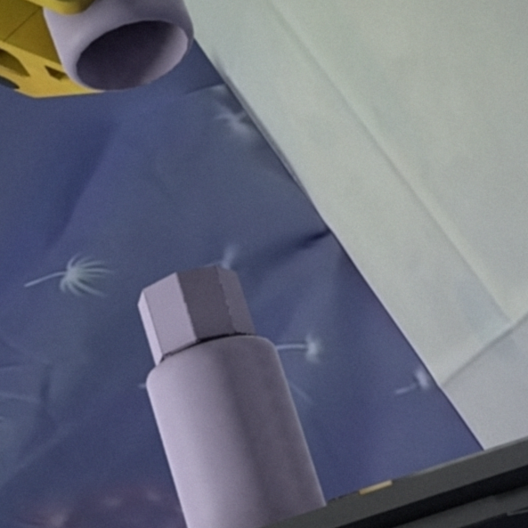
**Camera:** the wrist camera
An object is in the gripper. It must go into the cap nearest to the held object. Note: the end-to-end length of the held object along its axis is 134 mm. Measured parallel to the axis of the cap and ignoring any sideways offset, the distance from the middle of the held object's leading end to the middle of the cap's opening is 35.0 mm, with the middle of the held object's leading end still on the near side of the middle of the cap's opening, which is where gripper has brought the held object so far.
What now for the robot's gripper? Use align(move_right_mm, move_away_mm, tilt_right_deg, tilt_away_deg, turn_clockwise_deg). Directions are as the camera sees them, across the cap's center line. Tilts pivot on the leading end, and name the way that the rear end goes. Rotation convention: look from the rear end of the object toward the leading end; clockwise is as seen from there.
align(4.9, -11.5, 3, 1, 0)
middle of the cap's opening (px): (132, 56)
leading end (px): (187, 288)
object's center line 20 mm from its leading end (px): (222, 402)
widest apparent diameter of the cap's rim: 116 px
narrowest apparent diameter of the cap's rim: 62 px
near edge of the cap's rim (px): (121, 24)
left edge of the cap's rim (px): (76, 75)
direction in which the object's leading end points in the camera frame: [-0.30, -0.93, 0.19]
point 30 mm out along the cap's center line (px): (196, 225)
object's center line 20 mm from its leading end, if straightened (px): (229, 400)
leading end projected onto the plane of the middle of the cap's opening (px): (117, 100)
